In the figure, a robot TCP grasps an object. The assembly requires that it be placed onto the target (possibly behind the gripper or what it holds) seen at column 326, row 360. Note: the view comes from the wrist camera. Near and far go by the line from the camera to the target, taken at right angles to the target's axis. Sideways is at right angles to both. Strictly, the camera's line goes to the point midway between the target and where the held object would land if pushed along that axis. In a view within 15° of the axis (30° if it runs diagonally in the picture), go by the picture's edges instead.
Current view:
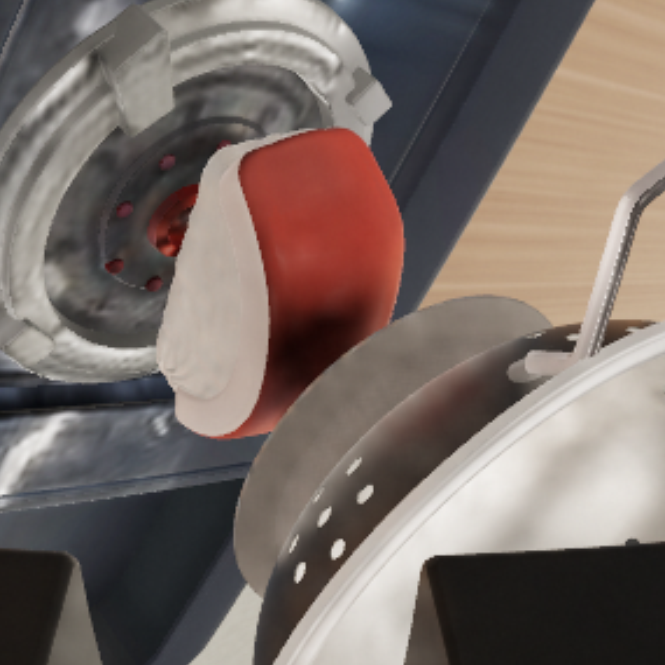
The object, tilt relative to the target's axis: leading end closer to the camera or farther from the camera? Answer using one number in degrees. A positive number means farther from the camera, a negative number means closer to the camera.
11
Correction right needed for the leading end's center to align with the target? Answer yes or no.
Yes
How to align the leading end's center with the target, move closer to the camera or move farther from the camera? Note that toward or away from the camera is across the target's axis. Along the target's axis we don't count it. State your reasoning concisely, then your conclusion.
Leading end at [408, 463], target at [326, 360]
Gap along the axis ≈ 20.8 mm
Pushed straight on, it lands at [325, 377]
Its miss has a component of 10.9 px farther from the camera
Scale that way ≈ 3.07 px/mm
Offset = 10.9 / 3.07 = 3.6 mm
=> Closer
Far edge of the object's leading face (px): [478, 533]
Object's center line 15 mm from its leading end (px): [467, 523]
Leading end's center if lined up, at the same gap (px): [411, 447]
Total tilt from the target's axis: 11 degrees
